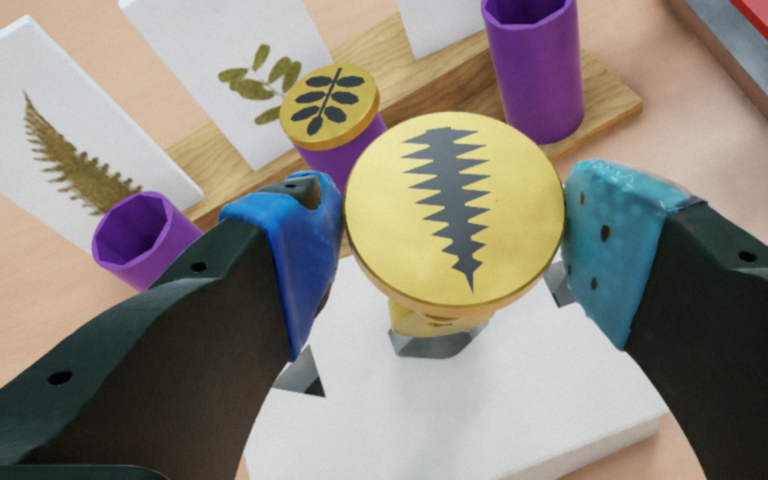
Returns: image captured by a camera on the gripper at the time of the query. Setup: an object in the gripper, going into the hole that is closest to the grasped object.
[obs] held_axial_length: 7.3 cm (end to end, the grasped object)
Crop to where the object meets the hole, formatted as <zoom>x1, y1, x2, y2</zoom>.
<zoom>330, 130, 600, 400</zoom>
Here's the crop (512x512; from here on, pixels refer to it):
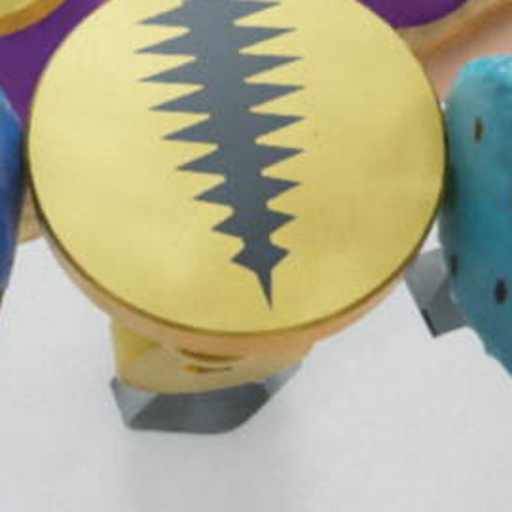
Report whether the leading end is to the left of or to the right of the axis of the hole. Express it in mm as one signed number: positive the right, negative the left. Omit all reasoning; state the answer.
0
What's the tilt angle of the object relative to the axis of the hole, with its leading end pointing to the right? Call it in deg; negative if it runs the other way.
1
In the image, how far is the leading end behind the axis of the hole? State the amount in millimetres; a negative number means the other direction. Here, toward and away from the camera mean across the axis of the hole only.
0
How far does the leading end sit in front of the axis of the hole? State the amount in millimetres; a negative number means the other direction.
0
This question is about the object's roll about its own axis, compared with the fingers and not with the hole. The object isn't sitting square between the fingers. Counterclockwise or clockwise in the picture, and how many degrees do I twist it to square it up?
Clockwise, 8°
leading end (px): (207, 365)
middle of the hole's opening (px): (206, 373)
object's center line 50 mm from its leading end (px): (223, 232)
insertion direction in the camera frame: [0.03, 0.42, 0.91]
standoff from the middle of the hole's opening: 4 mm
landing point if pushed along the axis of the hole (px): (206, 373)
